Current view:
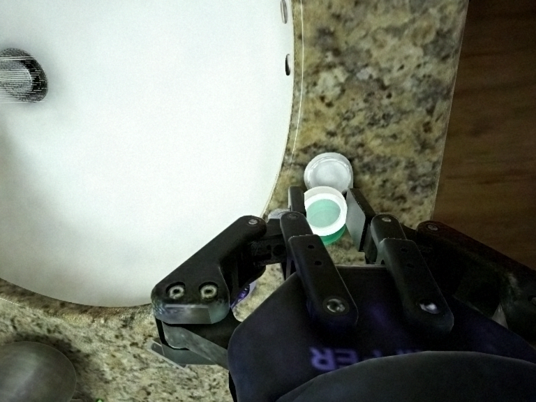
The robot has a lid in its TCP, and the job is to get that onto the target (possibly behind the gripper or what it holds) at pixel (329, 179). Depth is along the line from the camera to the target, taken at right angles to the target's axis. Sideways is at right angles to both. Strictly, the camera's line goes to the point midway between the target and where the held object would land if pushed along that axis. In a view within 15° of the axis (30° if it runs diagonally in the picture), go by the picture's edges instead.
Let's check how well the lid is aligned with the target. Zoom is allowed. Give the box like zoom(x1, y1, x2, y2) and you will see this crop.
zoom(240, 130, 400, 290)
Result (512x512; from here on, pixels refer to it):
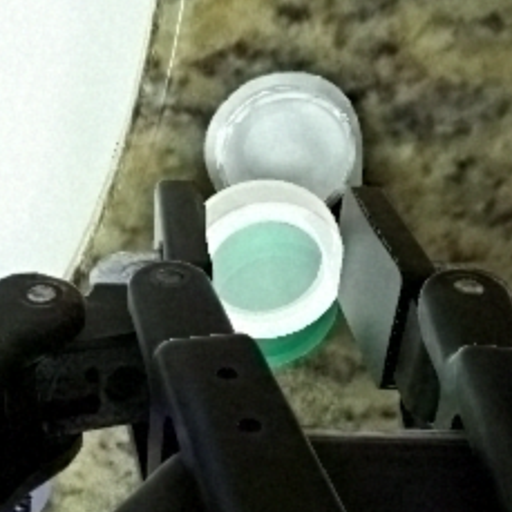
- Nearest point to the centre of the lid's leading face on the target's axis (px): (294, 171)
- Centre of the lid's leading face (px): (259, 252)
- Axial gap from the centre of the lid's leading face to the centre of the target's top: 7.5 mm
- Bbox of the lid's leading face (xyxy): [179, 179, 340, 320]
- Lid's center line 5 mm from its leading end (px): (263, 264)
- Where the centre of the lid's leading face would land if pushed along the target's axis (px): (253, 236)
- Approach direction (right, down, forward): [0.02, -0.42, 0.91]
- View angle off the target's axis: 23°

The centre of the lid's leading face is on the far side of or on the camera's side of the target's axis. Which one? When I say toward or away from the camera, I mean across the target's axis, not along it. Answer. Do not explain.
Far side

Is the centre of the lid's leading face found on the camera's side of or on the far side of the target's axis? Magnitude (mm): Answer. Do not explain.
Far side, 13.5 mm
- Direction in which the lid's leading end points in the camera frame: [0.02, -0.43, 0.90]
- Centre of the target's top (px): (287, 157)
